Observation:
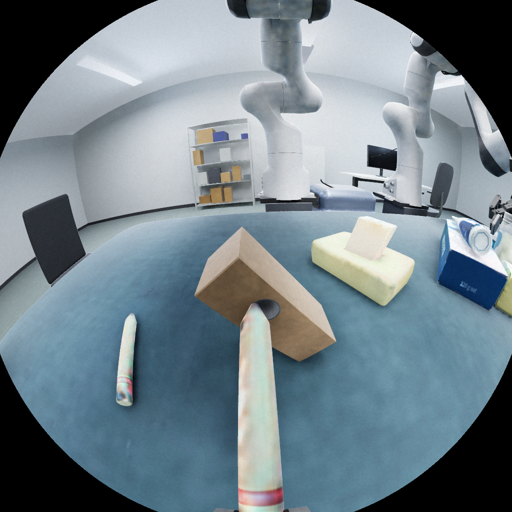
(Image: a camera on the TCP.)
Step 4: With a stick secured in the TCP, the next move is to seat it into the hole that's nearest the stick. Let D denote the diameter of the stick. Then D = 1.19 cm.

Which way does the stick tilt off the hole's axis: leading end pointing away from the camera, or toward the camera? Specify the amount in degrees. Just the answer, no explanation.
Toward, 5.2°
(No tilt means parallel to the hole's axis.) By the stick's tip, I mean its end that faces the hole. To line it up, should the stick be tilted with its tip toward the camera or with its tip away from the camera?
Tilt it 5.2° with its tip away from the camera.
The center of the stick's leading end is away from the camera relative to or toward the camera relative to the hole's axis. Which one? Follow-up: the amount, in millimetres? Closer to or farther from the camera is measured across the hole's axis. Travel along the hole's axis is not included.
Toward, 5.9 mm
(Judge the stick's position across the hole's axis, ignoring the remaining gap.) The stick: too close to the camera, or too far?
Too close
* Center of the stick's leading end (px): (254, 305)
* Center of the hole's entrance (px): (264, 310)
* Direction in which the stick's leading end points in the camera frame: [-0.03, -0.55, 0.84]
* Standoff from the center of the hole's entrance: 2.2 mm
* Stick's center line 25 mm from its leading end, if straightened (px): (256, 352)
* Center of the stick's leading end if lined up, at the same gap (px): (265, 313)
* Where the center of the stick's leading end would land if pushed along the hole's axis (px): (254, 302)
